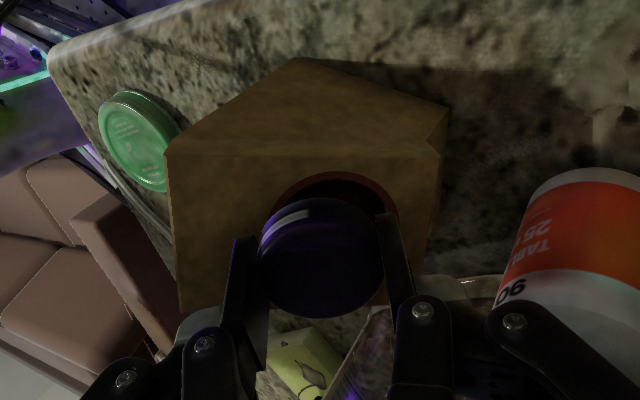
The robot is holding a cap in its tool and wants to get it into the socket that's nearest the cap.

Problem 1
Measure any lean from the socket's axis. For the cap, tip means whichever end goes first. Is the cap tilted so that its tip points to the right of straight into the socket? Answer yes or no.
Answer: yes
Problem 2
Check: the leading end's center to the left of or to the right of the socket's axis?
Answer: left
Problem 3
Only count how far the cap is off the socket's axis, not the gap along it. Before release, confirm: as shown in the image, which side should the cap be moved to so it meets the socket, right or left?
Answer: Right
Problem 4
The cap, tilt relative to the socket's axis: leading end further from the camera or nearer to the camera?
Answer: nearer
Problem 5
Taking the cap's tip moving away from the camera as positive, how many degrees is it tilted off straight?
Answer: -8°
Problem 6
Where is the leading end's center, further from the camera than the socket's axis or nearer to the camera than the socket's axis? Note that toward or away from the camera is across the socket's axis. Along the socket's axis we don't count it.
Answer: nearer
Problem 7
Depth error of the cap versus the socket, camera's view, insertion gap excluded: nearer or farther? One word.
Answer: nearer
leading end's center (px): (319, 246)
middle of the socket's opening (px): (333, 234)
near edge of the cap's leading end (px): (305, 198)
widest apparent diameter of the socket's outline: 119 px
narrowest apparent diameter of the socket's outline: 102 px
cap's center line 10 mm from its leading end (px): (320, 266)
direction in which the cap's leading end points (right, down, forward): [-0.03, -0.56, 0.83]
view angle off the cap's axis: 40°
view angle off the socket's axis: 30°
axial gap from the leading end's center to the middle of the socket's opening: 9 mm
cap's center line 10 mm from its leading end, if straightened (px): (322, 262)
